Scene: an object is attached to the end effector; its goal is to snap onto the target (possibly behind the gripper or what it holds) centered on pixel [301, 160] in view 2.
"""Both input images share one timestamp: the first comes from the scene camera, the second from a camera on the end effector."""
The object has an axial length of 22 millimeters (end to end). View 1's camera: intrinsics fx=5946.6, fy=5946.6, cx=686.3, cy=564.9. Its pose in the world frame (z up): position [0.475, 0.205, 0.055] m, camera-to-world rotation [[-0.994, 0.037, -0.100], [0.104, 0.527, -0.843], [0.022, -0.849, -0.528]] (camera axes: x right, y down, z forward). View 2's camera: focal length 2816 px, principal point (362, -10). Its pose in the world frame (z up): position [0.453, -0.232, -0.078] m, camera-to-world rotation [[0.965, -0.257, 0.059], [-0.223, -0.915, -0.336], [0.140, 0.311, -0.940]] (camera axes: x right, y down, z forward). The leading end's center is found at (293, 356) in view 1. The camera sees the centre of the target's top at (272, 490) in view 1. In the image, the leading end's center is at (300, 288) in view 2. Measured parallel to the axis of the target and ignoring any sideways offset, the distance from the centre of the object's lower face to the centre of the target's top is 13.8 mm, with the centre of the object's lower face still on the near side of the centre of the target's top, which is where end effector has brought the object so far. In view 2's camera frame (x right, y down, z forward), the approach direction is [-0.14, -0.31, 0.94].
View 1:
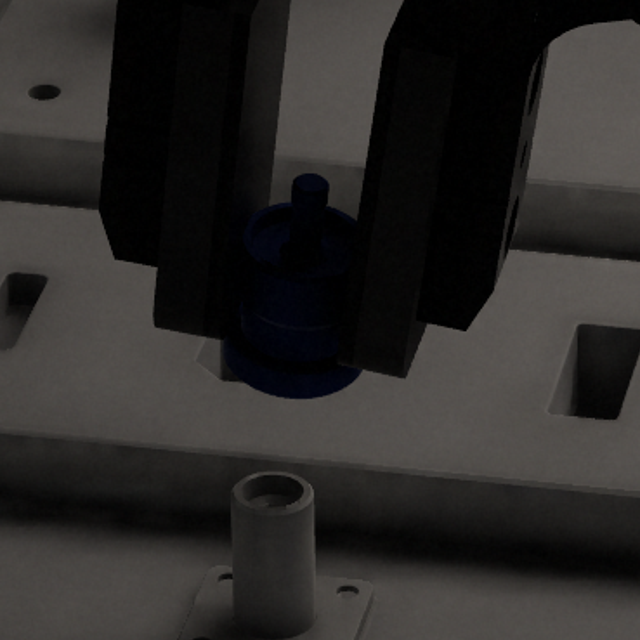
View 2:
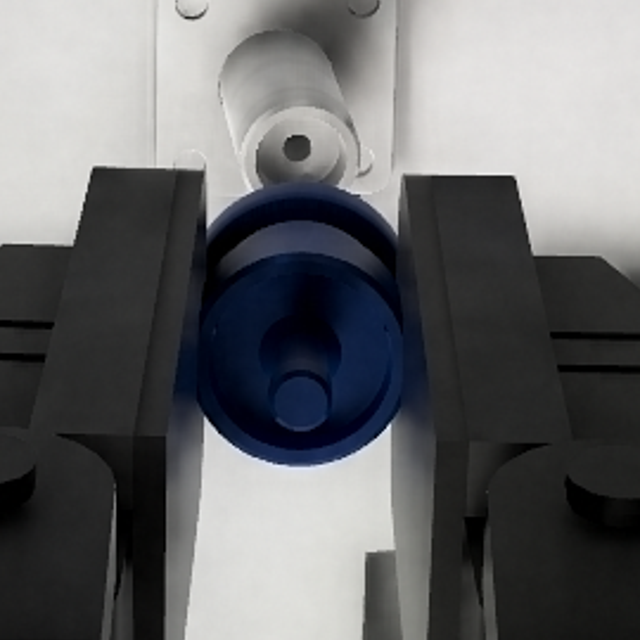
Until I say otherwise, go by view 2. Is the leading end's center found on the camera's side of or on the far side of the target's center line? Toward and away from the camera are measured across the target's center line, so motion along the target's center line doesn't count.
far side

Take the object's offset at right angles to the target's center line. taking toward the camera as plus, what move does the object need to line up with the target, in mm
+2.6 mm

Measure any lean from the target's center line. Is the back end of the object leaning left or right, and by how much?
Left, 4°

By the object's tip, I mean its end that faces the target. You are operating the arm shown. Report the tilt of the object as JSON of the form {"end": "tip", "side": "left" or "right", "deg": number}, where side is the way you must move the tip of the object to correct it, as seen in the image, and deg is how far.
{"end": "tip", "side": "left", "deg": 4}

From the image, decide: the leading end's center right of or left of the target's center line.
left

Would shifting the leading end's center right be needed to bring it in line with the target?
yes

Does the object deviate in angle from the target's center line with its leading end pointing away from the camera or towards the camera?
away

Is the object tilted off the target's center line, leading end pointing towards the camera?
no
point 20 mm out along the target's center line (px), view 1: (269, 316)
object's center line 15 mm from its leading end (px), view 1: (305, 236)
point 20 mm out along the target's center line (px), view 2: (340, 280)
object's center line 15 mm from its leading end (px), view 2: (300, 364)
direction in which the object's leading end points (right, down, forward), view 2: [-0.02, -0.19, 0.98]
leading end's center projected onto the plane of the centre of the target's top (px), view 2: (275, 204)
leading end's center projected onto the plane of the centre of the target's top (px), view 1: (295, 476)
